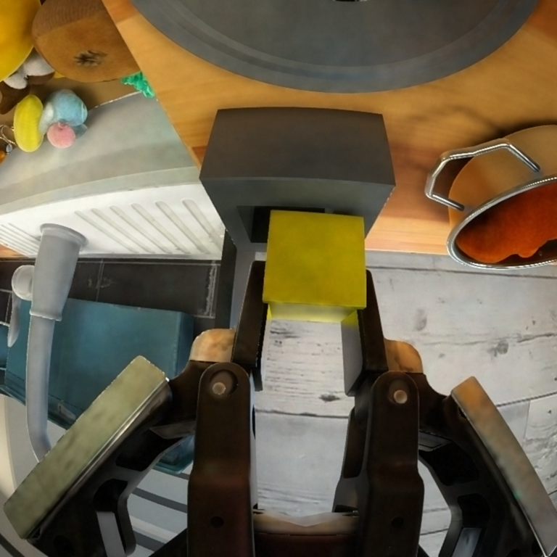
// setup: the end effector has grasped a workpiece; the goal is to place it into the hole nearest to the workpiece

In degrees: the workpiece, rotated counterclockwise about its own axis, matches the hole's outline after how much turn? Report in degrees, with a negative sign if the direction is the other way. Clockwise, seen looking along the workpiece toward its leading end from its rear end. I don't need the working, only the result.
3

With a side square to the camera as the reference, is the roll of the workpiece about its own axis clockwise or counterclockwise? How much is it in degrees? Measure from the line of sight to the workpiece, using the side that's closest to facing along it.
clockwise, 5°

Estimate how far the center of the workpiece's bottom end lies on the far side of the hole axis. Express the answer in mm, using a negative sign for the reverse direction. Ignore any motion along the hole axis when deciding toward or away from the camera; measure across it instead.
-3.1

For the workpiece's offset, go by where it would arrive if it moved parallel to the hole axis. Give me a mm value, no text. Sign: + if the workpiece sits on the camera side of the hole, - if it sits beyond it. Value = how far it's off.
3.1
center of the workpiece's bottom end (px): [313, 233]
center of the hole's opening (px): [286, 227]
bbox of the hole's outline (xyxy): [235, 205, 334, 245]
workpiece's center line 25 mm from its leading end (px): [310, 303]
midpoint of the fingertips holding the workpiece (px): [310, 280]
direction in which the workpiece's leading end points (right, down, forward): [0.07, -0.95, 0.29]
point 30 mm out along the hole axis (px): [280, 309]
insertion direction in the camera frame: [0.07, -0.97, 0.25]
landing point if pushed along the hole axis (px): [313, 225]
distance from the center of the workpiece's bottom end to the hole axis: 10.3 mm
